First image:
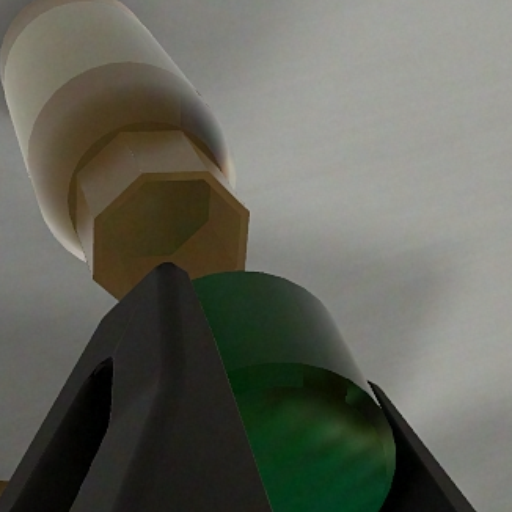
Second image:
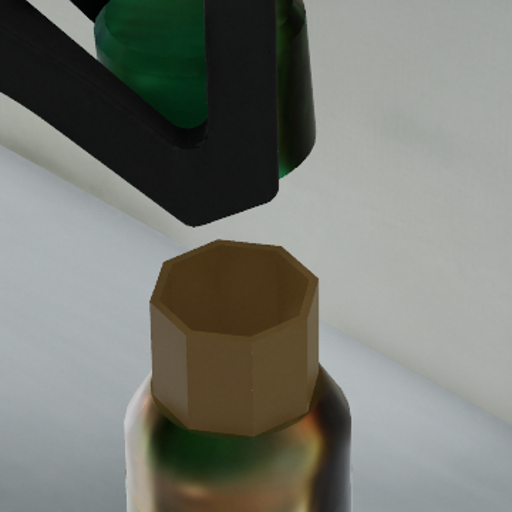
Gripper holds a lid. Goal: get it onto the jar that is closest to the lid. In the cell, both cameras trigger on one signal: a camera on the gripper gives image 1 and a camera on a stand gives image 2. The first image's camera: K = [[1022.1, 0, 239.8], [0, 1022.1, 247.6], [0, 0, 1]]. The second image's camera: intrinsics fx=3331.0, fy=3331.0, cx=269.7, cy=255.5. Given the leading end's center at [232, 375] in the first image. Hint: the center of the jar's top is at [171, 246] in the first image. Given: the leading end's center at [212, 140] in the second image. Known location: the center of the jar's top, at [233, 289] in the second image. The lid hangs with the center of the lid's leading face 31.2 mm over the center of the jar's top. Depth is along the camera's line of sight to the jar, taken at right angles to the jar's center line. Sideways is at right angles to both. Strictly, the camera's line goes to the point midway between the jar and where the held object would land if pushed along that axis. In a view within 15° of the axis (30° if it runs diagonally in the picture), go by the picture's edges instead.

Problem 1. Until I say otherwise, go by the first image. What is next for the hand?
Tilt the lid's rear end 5° to the right, pivoting on its leading end. Shift the lid 4.5 mm toward the viewer. Then push it straight on.
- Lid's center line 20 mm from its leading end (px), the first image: [263, 470]
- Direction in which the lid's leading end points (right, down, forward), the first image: [-0.19, -0.45, 0.87]
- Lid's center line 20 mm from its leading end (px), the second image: [200, 24]
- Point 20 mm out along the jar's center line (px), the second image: [230, 185]
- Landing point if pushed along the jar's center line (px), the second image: [218, 304]
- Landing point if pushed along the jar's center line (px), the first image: [181, 269]
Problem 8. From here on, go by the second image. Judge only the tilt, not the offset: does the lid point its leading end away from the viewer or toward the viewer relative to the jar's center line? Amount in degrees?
Toward, 4°
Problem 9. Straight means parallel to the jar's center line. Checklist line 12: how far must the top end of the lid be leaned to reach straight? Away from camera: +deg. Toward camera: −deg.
-4°
